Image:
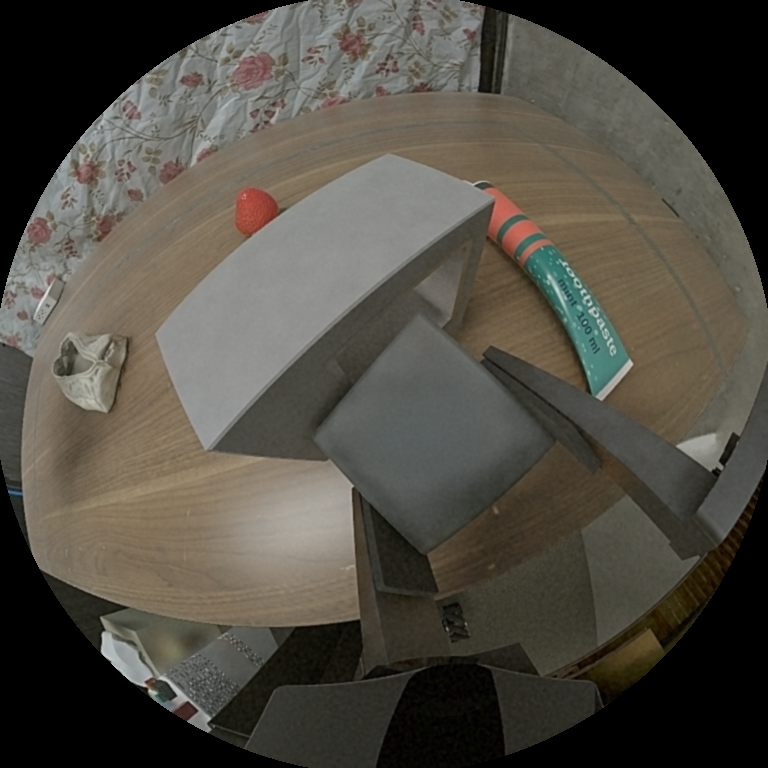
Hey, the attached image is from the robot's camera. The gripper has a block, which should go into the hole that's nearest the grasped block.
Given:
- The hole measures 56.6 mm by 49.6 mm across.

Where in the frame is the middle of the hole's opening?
(410, 332)
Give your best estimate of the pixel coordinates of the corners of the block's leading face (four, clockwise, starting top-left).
(418, 308), (439, 338), (364, 421), (308, 436)
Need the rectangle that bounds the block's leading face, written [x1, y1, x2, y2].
[308, 308, 439, 436]
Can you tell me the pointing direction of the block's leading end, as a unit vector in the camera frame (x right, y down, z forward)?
[-0.69, -0.68, 0.25]
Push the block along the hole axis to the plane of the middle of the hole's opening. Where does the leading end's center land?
(379, 375)
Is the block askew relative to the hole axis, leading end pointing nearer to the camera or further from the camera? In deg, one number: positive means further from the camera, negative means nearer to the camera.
-1
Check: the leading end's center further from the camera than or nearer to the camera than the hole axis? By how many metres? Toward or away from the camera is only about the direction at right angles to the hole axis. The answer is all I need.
Further, 0.0066 m
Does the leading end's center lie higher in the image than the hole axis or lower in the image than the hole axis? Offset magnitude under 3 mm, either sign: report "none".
Lower
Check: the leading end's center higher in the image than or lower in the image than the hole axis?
Lower
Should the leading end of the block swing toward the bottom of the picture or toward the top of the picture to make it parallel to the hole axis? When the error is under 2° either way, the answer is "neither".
neither
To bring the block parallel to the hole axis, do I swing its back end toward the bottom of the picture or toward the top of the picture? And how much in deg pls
Up, 1°
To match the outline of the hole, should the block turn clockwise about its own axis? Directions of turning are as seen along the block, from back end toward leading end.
Yes
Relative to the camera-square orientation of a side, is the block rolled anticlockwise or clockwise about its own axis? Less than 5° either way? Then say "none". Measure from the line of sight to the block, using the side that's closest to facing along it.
Anticlockwise
